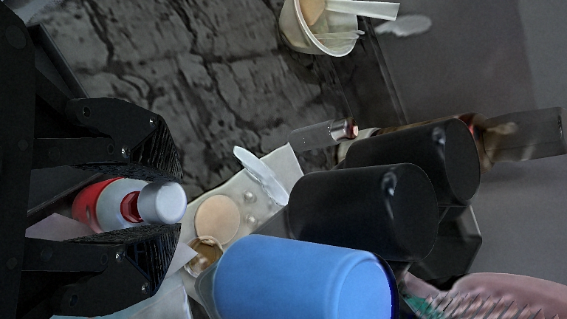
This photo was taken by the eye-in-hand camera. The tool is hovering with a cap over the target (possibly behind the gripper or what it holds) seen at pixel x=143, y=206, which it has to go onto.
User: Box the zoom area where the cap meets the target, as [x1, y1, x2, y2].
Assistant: [70, 150, 170, 250]
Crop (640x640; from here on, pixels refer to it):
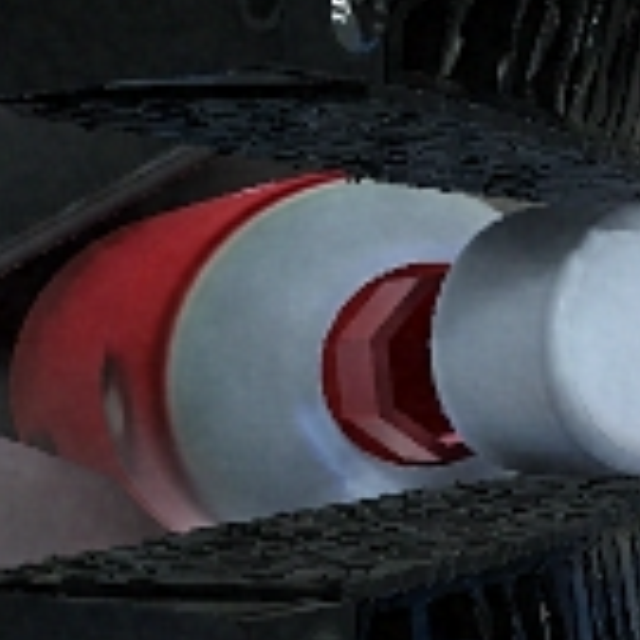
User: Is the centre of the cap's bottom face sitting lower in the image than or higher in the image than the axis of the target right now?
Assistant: Higher
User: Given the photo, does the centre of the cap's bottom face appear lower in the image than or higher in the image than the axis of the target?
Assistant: Higher
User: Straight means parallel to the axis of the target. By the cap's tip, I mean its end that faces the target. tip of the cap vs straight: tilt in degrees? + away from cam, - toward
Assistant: -24°
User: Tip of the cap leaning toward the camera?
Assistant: Yes
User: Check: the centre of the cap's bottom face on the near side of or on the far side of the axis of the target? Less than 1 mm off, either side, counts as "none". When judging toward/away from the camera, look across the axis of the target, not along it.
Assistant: none
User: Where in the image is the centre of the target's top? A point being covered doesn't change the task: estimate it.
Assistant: x=470, y=362
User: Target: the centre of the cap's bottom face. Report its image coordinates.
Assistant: x=532, y=339
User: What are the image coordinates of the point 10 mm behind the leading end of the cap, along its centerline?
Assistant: x=620, y=337
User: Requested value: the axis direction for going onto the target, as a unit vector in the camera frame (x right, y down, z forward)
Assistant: [-0.64, 0.12, 0.76]
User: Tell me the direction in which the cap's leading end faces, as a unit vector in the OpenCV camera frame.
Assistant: [-0.90, 0.07, 0.43]
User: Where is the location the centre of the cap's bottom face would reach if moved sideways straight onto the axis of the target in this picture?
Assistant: x=532, y=359
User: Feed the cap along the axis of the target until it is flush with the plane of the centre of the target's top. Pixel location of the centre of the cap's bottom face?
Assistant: x=470, y=343
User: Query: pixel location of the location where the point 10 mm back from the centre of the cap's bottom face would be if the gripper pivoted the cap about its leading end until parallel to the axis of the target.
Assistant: x=575, y=336
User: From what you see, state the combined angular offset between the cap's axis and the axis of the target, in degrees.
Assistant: 24 degrees
